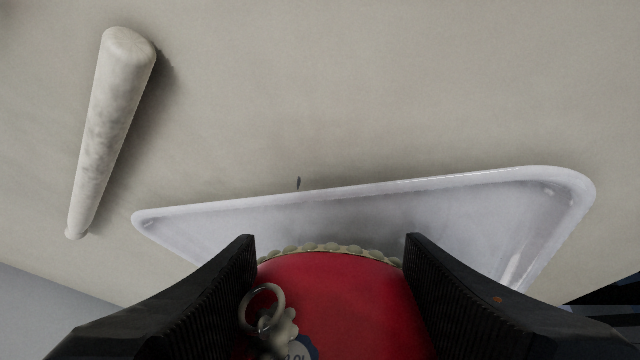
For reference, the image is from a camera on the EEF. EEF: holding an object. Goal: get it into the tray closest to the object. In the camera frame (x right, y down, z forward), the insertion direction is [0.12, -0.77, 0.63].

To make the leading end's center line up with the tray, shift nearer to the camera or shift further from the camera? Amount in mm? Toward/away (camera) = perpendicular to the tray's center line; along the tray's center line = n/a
14.5 mm further

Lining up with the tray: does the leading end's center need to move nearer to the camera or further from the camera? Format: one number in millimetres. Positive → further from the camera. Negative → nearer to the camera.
14.5

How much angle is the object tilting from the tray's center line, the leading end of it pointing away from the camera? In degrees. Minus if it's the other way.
9

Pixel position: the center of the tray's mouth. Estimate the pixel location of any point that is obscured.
(337, 270)

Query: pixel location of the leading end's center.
(336, 287)

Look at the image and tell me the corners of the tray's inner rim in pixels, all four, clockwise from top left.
(123, 220), (600, 173), (504, 310), (258, 300)

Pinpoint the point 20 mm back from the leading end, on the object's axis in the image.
(334, 317)

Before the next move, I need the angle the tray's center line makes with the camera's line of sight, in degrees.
70

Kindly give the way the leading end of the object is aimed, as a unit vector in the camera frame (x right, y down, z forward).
[0.12, -0.66, 0.74]

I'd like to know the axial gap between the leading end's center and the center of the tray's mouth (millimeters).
16.4

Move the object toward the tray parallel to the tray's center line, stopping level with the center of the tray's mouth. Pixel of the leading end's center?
(338, 263)

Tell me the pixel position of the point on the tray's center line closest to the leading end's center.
(335, 293)

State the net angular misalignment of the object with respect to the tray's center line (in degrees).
9
